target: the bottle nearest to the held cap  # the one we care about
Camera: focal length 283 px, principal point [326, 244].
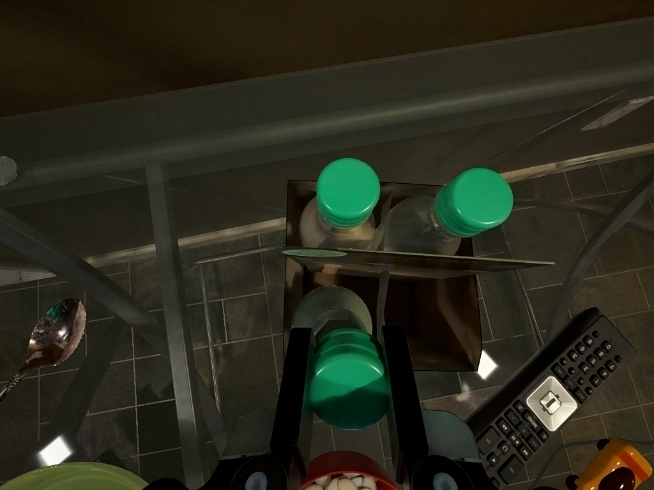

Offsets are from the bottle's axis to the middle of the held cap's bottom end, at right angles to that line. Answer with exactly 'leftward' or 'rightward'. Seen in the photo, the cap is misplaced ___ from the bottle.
rightward
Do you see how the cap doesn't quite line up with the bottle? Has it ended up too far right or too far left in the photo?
It's ended up too far right.
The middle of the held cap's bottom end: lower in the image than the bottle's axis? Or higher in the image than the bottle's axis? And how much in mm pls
4 mm lower
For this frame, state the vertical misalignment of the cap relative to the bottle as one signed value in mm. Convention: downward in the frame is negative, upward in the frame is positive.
-4 mm
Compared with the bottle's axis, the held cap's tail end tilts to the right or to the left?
left
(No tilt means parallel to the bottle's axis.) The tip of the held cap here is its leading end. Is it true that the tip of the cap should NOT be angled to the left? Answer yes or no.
no
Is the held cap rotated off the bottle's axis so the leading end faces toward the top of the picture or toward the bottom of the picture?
up
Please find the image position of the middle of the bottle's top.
[340, 346]
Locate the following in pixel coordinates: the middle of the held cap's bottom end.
[348, 361]
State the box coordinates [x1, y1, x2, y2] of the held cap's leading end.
[312, 326, 386, 393]
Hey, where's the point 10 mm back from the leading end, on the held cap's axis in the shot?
[349, 380]
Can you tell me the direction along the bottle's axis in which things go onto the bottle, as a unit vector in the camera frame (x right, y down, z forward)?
[-0.03, 0.17, 0.99]
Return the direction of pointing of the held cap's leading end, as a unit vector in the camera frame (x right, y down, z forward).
[0.07, -0.20, 0.98]
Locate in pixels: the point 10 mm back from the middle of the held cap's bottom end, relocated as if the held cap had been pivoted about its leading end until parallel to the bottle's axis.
[352, 368]
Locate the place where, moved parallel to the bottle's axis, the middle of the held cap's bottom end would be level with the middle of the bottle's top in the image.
[347, 357]
